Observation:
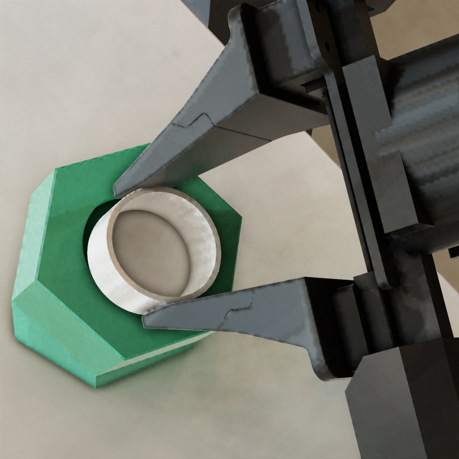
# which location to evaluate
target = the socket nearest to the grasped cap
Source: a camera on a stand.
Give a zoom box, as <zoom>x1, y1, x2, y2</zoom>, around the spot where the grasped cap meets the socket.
<zoom>0, 160, 240, 400</zoom>
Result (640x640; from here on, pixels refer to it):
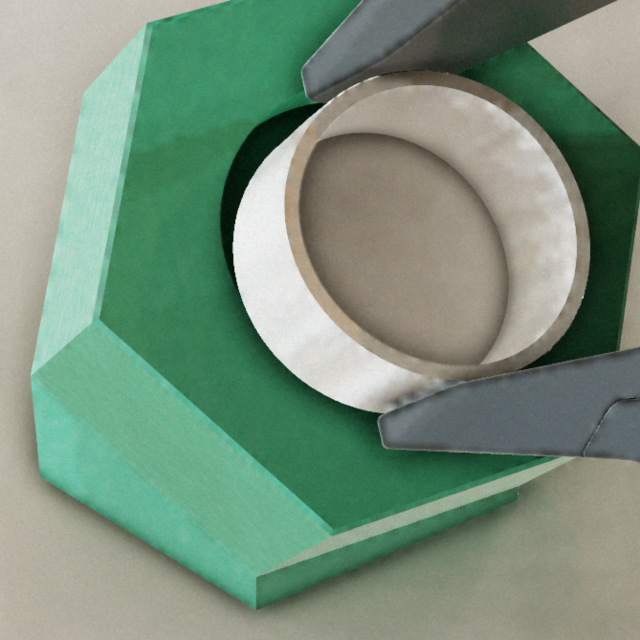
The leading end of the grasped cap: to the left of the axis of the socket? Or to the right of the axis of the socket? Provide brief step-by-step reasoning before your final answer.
Leading end at (374, 270), socket at (380, 233)
Gap along the axis ≈ 4.8 mm
Pushed straight in, it lands at (361, 279)
Its miss has a component of 18.2 px to the left
Scale that way ≈ 7.76 px/mm
Offset = 18.2 / 7.76 = 2.3 mm
=> Left
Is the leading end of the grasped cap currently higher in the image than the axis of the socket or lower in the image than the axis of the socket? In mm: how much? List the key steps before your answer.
Leading end at (374, 270), socket at (380, 233)
Gap along the axis ≈ 4.8 mm
Pushed straight in, it lands at (361, 279)
Its miss has a component of 48.2 px toward the bottom of the picture
Scale that way ≈ 7.86 px/mm
Offset = 48.2 / 7.86 = 6.1 mm
=> Lower, 6.1 mm
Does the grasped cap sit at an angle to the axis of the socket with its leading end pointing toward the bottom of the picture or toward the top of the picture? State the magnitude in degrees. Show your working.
Leading end at (374, 270)
10 mm back along its center line: (408, 247)
If it were straight, that would be at (400, 251)
The difference has a component of 4.5 px toward the top of the picture
At about 8.11 px/mm, that's 4.5 / 8.11 = 0.6 mm
Its rear end leans asin(0.6 / 10) = 3° that way, so its leading end points toward the bottom of the picture
=> Down, 3°
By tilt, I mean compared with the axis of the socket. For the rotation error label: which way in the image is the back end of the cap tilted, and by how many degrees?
Right, 6°
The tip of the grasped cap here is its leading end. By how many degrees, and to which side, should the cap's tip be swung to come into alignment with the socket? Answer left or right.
6 degrees, right
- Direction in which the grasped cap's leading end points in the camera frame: [-0.46, 0.29, 0.84]
